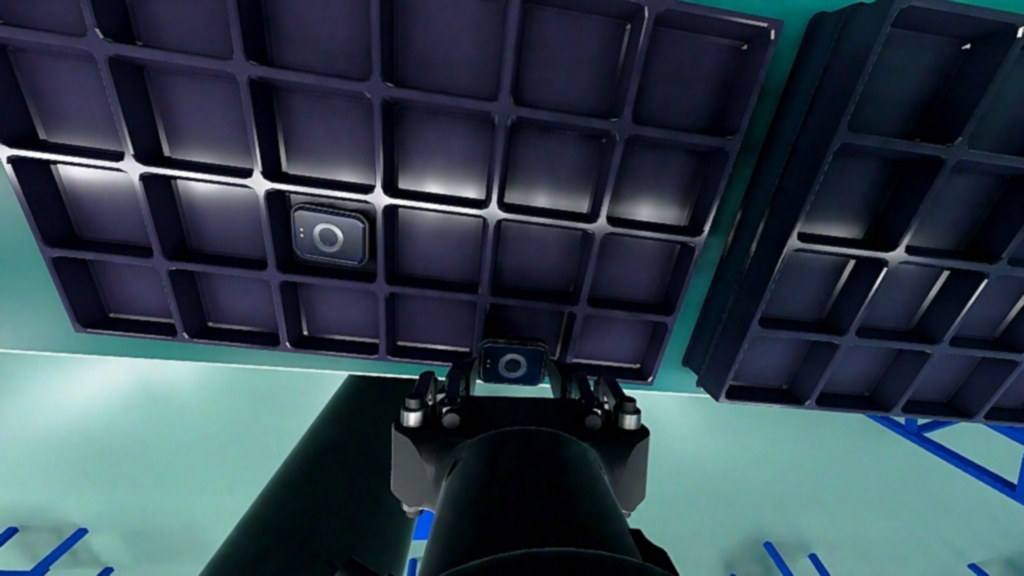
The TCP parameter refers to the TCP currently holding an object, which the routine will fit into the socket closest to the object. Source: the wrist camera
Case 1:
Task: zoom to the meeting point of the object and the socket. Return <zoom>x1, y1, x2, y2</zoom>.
<zoom>420, 270, 630, 480</zoom>
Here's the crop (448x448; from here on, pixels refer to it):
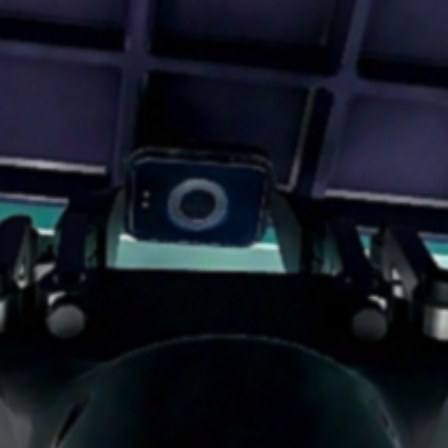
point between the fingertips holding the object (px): [197, 195]
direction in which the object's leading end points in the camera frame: [-0.02, -0.37, 0.93]
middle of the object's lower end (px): [197, 186]
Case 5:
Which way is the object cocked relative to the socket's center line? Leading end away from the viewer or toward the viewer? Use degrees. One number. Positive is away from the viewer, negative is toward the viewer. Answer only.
-0.1
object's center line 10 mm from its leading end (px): [197, 203]
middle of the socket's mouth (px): [228, 150]
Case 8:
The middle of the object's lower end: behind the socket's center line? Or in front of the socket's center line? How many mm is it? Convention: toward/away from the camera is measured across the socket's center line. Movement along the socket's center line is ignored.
behind, 9.0 mm
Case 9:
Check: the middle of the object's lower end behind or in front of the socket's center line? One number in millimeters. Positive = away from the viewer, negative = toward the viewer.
9.0
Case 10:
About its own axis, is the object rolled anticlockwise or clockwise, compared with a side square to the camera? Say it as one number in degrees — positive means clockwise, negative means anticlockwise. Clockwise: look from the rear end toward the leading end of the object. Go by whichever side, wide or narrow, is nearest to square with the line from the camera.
8.2
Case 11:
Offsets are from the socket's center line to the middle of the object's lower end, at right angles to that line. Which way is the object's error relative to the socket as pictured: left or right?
Left
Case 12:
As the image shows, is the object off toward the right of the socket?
No
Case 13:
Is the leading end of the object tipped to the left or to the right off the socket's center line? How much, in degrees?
right, 0.1 degrees
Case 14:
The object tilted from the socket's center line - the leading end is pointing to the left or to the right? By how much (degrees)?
right, 0.1 degrees
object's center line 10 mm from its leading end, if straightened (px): [197, 203]
